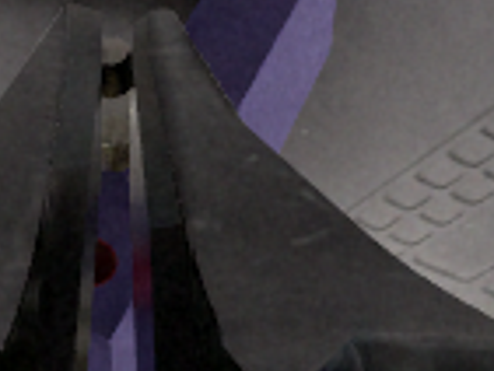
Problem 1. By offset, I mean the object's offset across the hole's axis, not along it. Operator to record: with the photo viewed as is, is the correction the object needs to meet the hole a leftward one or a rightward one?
Leftward
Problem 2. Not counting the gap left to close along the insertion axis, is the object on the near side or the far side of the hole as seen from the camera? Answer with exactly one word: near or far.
far
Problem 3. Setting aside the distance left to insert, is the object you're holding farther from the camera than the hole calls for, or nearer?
Farther
